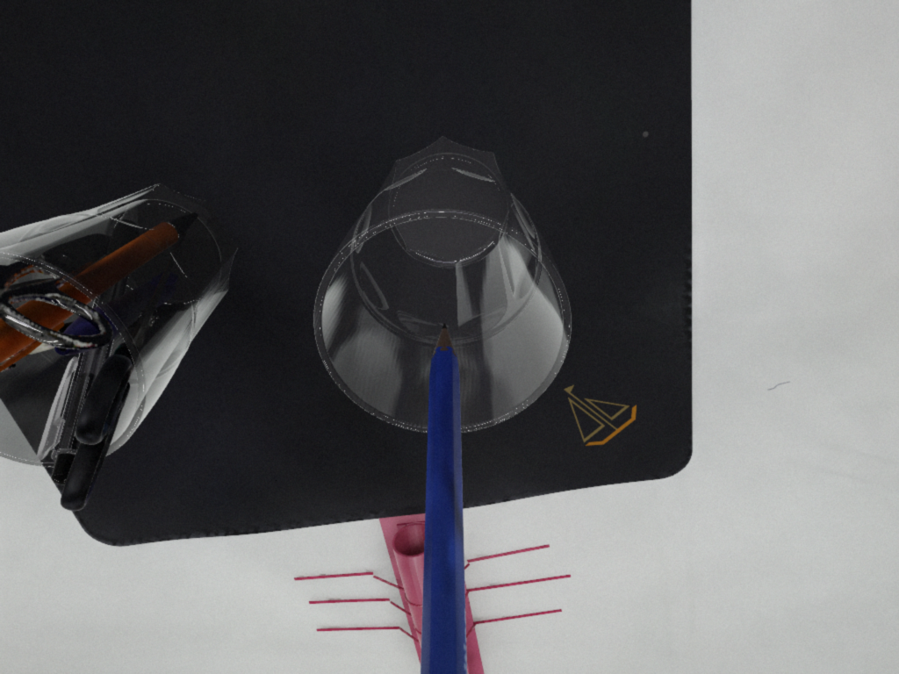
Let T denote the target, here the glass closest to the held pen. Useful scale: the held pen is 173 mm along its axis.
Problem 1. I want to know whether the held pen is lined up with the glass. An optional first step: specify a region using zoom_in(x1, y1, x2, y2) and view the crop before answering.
zoom_in(200, 110, 640, 550)
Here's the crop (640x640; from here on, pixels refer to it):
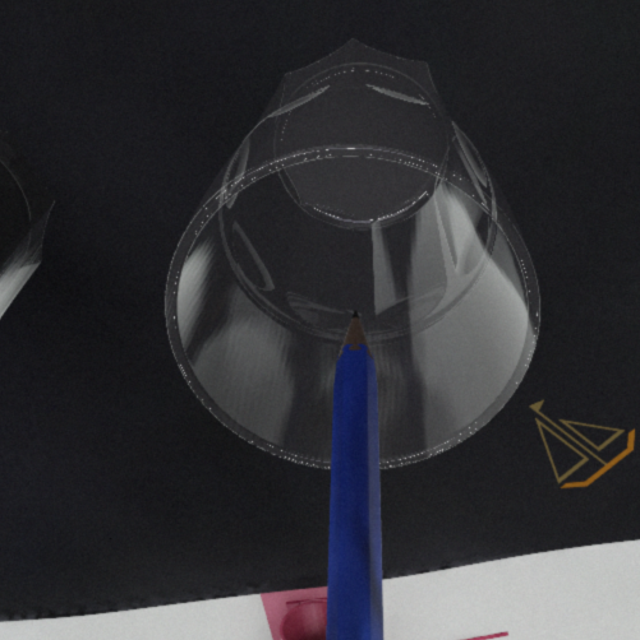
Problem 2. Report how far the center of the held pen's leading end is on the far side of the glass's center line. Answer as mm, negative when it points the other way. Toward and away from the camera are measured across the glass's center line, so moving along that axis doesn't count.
-6
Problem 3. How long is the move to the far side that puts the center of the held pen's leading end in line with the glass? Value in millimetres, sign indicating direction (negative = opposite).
+6
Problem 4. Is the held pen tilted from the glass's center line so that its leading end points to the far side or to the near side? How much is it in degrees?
near side, 6 degrees
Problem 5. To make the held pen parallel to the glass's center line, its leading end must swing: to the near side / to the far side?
far side
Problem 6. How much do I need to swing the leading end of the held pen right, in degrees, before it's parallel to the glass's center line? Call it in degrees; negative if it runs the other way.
+1
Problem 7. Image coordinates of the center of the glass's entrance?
[352, 325]
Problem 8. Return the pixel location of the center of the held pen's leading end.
[355, 311]
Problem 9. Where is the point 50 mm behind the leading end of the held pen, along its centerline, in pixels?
[355, 493]
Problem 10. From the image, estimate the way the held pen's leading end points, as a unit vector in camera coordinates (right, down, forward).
[0.00, -0.60, 0.80]
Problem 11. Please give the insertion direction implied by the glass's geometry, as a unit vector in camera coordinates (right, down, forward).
[0.02, -0.50, 0.86]
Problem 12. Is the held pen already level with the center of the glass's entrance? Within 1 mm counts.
no
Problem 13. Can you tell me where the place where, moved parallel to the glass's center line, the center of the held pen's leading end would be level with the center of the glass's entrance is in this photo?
[356, 301]
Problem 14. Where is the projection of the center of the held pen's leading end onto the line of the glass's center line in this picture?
[351, 335]
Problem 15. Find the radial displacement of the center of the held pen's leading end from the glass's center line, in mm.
6 mm
